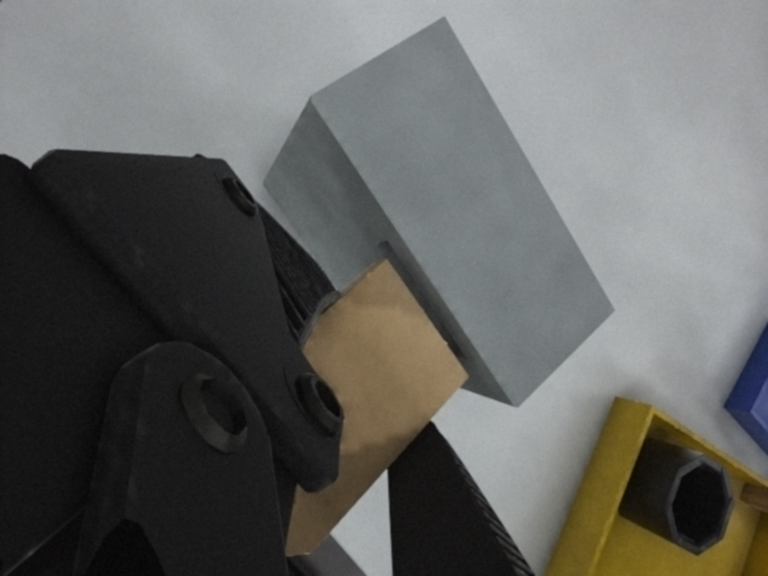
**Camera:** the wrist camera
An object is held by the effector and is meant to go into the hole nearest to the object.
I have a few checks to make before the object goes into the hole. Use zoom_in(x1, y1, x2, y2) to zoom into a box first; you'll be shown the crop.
zoom_in(280, 170, 540, 430)
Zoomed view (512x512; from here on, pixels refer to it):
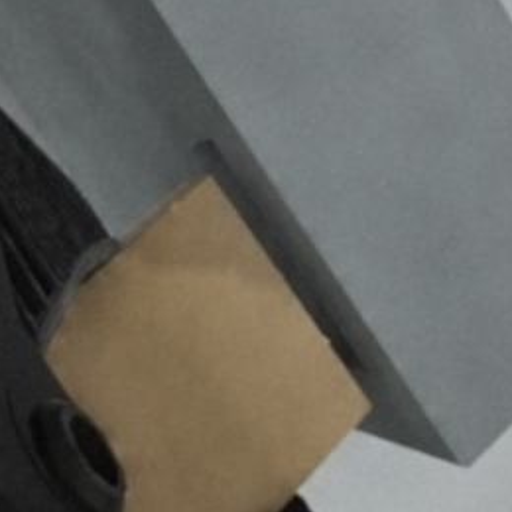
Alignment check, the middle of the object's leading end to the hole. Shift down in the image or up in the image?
up
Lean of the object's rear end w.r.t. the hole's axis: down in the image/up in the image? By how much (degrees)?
down, 4°
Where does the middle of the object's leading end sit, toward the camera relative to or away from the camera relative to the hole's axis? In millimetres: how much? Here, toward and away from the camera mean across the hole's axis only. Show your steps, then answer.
Leading end at [282, 294], hole at [279, 258]
Gap along the axis ≈ 5.2 mm
Pushed straight in, it lands at [312, 269]
Its miss has a component of 18.3 px toward the camera
Scale that way ≈ 2.74 px/mm
Offset = 18.3 / 2.74 = 6.7 mm
Final answer: toward, 6.7 mm
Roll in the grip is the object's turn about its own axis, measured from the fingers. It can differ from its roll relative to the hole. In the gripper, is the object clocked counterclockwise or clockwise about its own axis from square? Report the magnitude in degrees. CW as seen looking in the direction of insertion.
0°
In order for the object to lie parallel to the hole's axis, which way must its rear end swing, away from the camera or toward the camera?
away
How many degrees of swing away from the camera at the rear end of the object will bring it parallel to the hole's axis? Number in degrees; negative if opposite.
7
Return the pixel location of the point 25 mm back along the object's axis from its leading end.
[137, 436]
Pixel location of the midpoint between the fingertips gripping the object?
[160, 396]
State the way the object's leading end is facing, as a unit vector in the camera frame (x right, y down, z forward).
[0.68, -0.61, 0.41]
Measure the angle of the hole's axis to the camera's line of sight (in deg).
70°
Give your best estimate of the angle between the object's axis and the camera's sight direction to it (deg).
65°
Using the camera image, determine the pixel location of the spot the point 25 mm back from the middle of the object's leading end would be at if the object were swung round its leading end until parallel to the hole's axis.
[124, 427]
